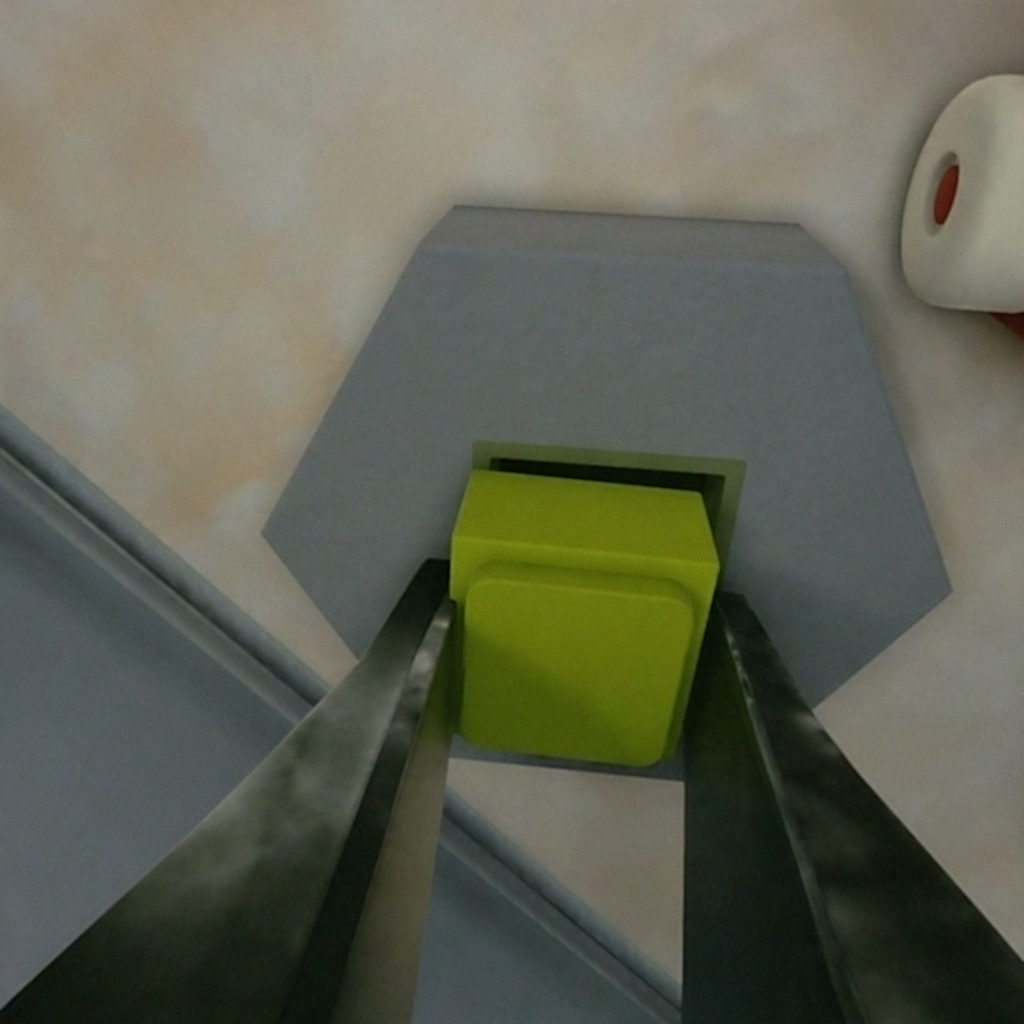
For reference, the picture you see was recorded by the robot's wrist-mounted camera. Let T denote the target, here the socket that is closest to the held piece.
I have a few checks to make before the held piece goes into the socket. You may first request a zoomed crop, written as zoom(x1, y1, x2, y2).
zoom(320, 300, 850, 830)
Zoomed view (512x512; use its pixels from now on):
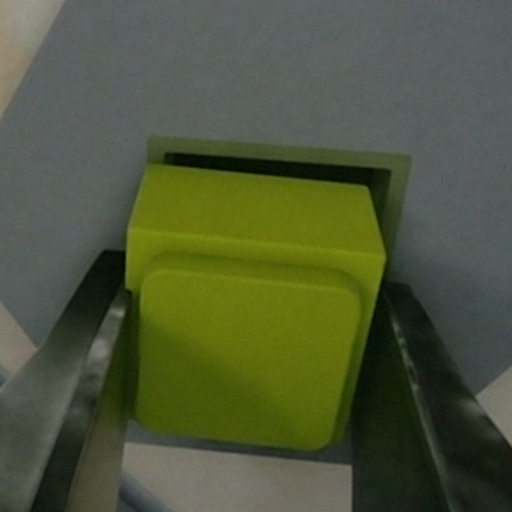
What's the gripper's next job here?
Shift the held piece 3 mm right and 2 mm towards the camera. Then slide it straight in.
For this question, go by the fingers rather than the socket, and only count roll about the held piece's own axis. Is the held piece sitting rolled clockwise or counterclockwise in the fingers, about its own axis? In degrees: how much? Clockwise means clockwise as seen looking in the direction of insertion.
clockwise, 0.7°
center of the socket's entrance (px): (267, 254)
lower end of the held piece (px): (245, 266)
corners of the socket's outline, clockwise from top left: (163, 151), (392, 169), (358, 346), (159, 328)
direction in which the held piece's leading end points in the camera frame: [0.09, -0.47, 0.88]
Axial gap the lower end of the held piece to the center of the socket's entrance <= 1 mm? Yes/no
yes
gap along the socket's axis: 1 mm
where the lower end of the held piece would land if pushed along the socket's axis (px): (245, 262)
